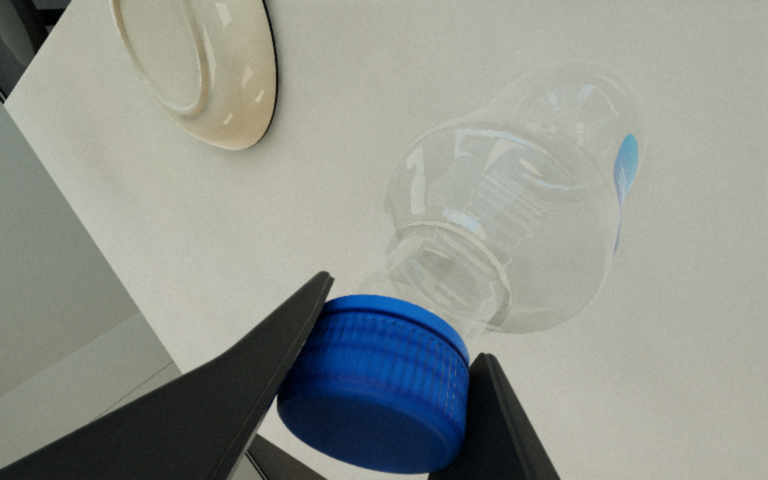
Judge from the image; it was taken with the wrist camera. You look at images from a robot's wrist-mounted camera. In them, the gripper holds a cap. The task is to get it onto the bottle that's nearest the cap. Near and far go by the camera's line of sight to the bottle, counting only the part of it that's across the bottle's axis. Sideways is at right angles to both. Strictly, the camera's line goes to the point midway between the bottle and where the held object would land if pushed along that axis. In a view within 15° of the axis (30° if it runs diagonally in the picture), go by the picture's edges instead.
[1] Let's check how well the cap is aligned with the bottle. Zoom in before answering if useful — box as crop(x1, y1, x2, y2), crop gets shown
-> crop(260, 210, 520, 470)
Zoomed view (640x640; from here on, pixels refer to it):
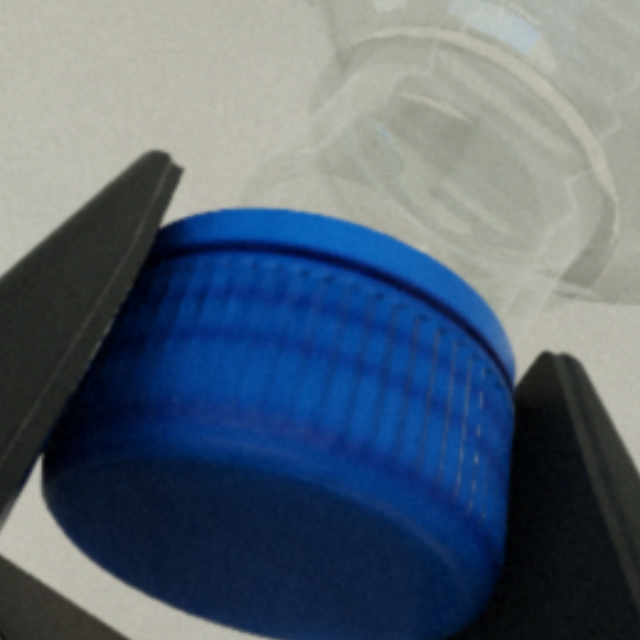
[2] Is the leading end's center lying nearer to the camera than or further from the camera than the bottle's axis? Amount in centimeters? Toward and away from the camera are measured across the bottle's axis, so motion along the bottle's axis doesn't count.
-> Nearer, 0.04 cm
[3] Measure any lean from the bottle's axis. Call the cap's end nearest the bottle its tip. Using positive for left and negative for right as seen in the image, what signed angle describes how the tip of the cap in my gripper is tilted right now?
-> 22.7°
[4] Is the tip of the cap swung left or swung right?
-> It's swung left.
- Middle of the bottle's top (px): (359, 285)
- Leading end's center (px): (307, 343)
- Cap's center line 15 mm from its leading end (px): (260, 537)
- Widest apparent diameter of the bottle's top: 322 px
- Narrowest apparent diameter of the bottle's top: 186 px
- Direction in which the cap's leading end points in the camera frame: [0.21, -0.64, 0.74]
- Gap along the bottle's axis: 0.77 cm
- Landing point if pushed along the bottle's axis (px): (359, 281)
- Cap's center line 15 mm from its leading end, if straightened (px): (182, 493)
